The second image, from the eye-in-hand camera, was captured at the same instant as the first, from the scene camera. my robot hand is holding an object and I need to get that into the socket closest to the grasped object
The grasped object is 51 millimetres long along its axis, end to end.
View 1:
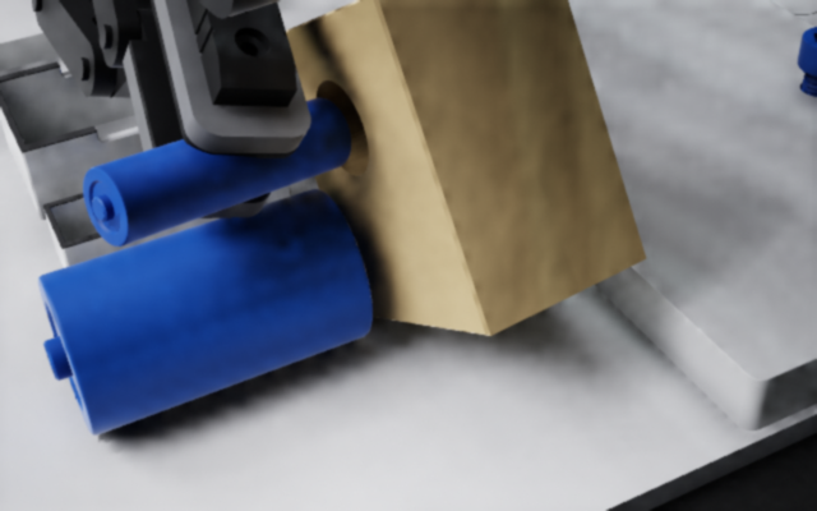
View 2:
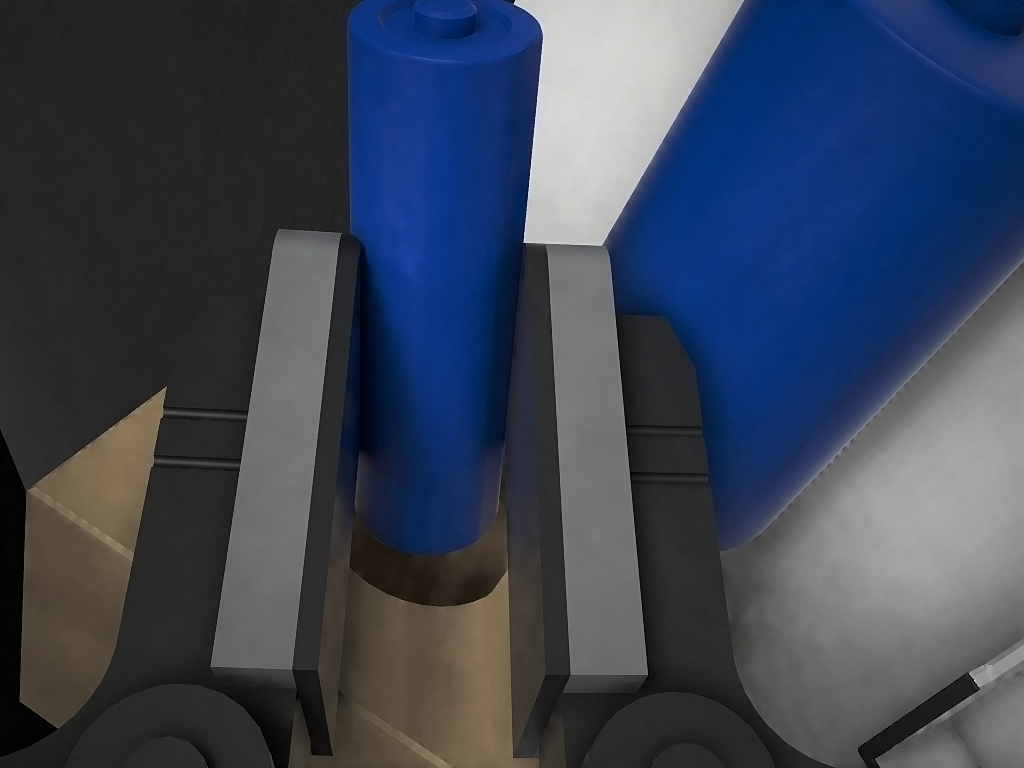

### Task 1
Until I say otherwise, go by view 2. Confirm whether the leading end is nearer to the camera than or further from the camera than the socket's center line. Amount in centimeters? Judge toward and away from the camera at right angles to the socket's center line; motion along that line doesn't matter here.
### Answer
0.01 cm nearer
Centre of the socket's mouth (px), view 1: (341, 128)
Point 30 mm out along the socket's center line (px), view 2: (511, 304)
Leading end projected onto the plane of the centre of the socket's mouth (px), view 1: (341, 127)
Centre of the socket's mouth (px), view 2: (423, 525)
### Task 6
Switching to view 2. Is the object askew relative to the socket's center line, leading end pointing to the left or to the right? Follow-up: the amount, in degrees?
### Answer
14 deg right
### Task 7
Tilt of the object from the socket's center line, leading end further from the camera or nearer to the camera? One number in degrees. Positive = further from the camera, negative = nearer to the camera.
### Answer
-1
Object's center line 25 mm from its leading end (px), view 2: (434, 301)
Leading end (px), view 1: (329, 132)
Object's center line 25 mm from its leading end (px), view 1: (224, 167)
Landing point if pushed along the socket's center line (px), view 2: (419, 524)
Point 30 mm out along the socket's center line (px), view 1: (202, 181)
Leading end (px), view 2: (426, 507)
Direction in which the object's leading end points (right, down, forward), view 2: [-0.07, 0.78, 0.62]
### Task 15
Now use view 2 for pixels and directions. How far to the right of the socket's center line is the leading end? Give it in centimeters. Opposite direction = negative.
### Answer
-0.04
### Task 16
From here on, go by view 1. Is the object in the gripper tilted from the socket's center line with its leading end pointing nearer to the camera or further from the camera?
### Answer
Further
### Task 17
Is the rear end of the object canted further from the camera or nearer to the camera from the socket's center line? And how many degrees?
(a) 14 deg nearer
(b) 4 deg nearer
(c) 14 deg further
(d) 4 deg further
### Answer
a
